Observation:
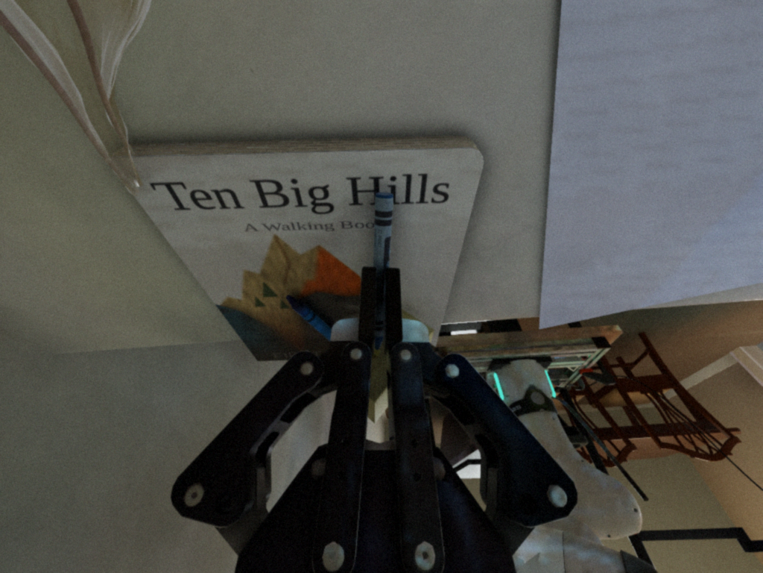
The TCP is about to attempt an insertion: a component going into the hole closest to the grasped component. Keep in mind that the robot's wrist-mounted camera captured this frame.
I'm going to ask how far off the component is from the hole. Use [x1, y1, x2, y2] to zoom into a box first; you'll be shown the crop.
[330, 290, 430, 390]
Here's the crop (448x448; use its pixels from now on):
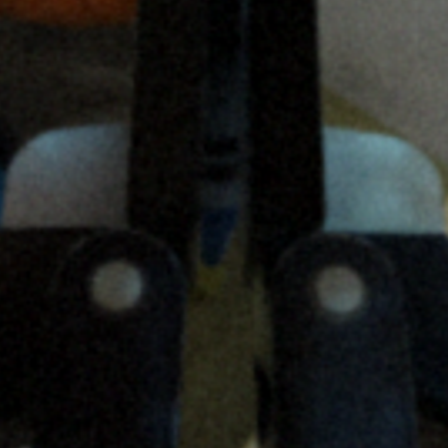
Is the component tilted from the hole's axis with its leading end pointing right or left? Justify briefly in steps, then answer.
Leading end at (211, 263)
30 mm back along its center line: (220, 78)
If it were straight, that would be at (213, 135)
The difference has a component of 8.2 px right
At about 8.31 px/mm, that's 8.2 / 8.31 = 1.0 mm
Its back end leans asin(1.0 / 30) = 2° that way, so its leading end points left
Answer: left
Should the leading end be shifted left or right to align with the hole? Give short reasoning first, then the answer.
Leading end at (211, 263), hole at (186, 271)
Gap along the axis ≈ 2.9 mm
Pushed straight in, it lands at (211, 274)
Its miss has a component of 24.6 px right
Scale that way ≈ 7.29 px/mm
Offset = 24.6 / 7.29 = 3.4 mm
Answer: left
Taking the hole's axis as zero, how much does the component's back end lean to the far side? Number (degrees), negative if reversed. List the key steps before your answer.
If it were straight, the component would be seen about 29° from end-on
It's seen about 48° from end-on
Its back end leans 48 - 29 = 19° to the far side, so its leading end points to the near side
Answer: 19
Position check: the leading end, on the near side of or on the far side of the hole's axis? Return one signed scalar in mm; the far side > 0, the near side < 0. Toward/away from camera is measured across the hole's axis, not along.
-0.5
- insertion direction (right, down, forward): [-0.02, 0.67, 0.74]
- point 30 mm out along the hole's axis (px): (184, 145)
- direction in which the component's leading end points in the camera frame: [-0.04, 0.87, 0.49]
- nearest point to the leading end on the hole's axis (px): (186, 260)
